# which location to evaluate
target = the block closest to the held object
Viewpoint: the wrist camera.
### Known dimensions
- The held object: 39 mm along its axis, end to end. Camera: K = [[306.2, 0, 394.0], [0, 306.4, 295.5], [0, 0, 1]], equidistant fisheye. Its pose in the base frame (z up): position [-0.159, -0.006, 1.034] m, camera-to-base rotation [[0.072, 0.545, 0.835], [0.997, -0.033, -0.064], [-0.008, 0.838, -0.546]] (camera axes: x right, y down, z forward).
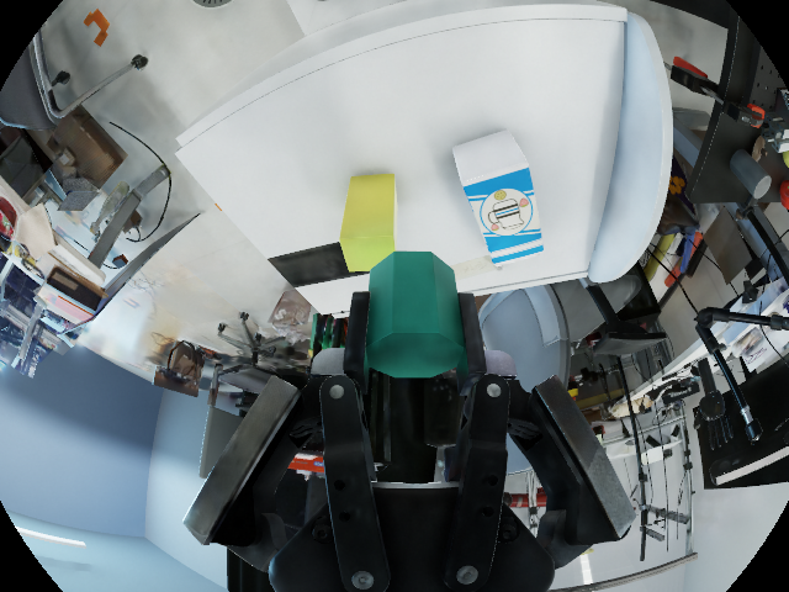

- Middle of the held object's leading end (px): [412, 280]
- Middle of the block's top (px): [369, 255]
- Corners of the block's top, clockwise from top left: [338, 239], [394, 236], [397, 270], [348, 272]
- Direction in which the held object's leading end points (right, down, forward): [0.01, -0.78, 0.62]
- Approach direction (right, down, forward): [0.01, -0.84, 0.55]
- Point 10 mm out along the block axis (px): [368, 269]
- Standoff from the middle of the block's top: 30.5 mm
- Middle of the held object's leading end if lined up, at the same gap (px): [366, 301]
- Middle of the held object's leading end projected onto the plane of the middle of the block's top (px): [410, 233]

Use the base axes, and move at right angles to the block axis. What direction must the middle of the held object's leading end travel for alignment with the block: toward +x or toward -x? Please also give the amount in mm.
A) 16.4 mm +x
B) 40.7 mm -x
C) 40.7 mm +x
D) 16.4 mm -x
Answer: A

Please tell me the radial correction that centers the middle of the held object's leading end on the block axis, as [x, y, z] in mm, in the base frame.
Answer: [16.4, -23.7, 0.0]

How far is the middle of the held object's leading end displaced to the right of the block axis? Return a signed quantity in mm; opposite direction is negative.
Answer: 21.9

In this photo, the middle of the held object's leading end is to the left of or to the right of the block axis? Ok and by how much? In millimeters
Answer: Right, 21.9 mm

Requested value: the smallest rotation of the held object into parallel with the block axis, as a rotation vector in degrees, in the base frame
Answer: [0, 5, 0]

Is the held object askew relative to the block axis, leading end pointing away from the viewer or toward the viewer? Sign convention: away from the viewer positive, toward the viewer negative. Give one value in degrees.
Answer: 5

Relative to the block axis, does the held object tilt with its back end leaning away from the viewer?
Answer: No

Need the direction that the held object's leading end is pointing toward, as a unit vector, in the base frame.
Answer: [0.09, 0.00, -1.00]

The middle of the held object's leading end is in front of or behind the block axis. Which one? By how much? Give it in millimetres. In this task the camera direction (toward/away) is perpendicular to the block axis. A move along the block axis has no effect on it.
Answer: In front, 18.8 mm

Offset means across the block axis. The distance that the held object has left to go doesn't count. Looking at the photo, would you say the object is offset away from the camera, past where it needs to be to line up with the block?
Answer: No
